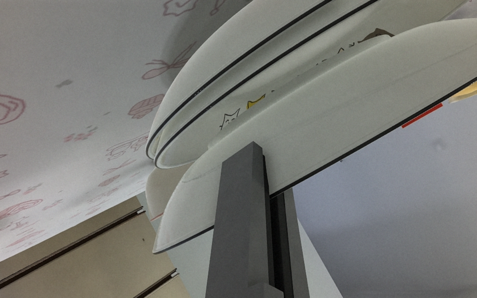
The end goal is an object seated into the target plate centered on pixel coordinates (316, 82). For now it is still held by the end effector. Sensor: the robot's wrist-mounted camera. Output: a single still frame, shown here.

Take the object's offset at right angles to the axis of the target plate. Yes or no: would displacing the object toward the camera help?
No

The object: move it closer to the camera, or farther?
Farther

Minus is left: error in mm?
-14.1 mm

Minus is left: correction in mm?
14.1 mm
